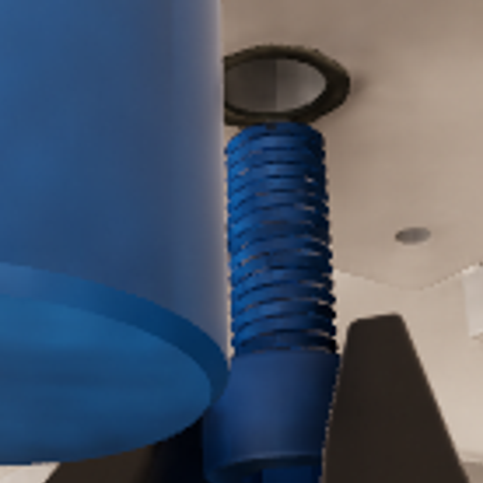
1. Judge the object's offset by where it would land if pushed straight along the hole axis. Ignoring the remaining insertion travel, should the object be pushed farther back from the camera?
No.

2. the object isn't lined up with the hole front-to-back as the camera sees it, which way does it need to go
forward, toward the camera
